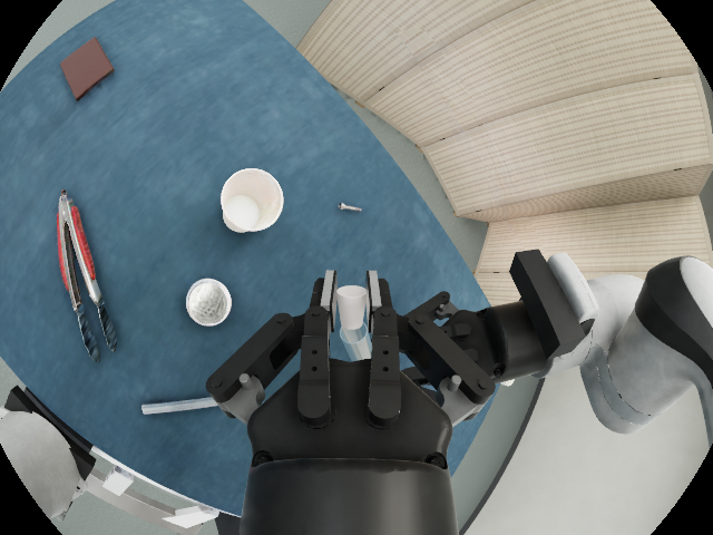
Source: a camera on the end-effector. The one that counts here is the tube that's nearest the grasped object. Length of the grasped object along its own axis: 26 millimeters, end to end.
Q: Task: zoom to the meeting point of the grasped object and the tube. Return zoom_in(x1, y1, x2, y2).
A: zoom_in(290, 270, 410, 390)
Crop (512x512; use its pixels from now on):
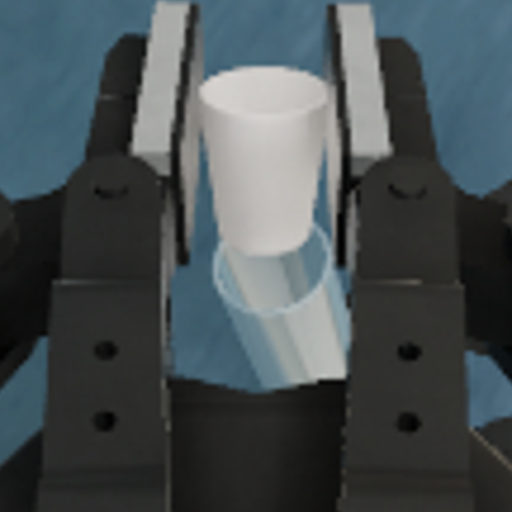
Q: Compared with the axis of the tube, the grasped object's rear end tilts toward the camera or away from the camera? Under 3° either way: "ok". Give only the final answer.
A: Away
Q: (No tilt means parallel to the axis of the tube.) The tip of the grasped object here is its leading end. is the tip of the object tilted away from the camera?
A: no
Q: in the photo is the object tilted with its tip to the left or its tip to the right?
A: left
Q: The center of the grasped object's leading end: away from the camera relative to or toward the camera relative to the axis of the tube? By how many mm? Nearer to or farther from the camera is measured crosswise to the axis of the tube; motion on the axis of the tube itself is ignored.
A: 0 mm
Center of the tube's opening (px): (271, 260)
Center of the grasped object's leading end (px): (264, 234)
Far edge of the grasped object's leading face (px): (250, 213)
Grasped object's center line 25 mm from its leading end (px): (264, 95)
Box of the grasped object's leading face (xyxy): [218, 212, 310, 257]
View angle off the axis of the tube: 31.4°
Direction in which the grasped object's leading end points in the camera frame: [-0.01, 0.95, 0.30]
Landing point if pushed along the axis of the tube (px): (273, 260)
